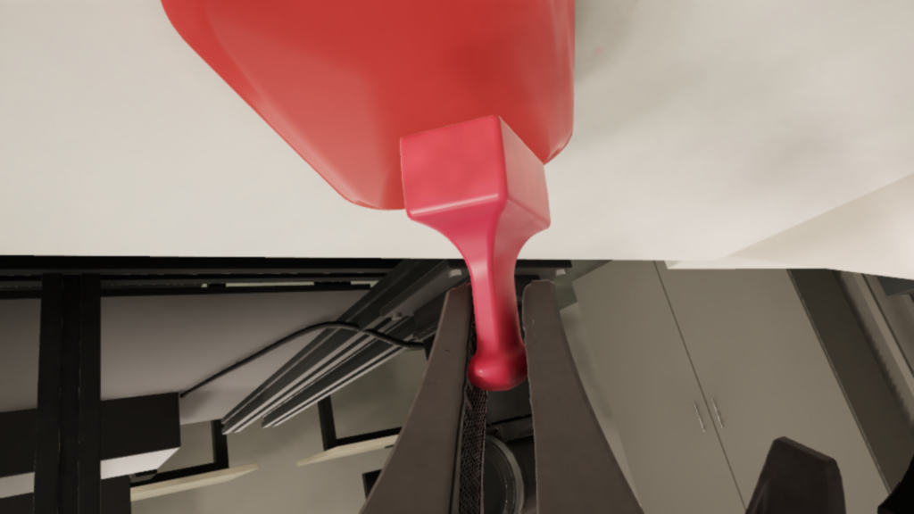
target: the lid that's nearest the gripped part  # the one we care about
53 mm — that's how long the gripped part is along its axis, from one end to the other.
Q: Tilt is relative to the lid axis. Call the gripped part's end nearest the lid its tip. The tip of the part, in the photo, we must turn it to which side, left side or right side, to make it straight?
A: left
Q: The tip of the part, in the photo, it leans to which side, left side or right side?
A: right
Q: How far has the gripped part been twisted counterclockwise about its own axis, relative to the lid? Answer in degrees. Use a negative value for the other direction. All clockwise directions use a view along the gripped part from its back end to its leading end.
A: 12
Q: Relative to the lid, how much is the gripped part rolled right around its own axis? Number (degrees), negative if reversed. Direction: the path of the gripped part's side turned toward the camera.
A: -12
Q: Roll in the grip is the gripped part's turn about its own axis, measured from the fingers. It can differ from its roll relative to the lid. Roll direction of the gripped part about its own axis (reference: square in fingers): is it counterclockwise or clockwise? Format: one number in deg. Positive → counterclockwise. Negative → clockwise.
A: 10
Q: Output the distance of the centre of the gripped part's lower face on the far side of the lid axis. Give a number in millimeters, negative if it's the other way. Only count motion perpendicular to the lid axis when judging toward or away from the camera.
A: -12
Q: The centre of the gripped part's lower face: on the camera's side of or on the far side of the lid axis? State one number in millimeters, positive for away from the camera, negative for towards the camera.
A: -12
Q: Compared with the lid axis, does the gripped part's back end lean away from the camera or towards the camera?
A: Away
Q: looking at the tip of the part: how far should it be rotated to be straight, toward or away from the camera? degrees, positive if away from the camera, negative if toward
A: +12°
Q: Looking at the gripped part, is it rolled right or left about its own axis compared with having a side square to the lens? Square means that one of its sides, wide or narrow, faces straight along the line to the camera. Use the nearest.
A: Left
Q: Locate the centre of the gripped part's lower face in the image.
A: [479, 151]
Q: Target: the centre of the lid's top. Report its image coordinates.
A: [428, 106]
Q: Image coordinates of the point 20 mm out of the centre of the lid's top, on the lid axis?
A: [444, 171]
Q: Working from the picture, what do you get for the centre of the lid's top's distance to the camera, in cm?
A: 15.0 cm
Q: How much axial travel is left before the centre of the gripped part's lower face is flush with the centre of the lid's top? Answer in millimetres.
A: 24 mm
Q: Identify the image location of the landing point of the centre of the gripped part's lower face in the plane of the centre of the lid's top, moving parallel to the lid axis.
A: [456, 67]
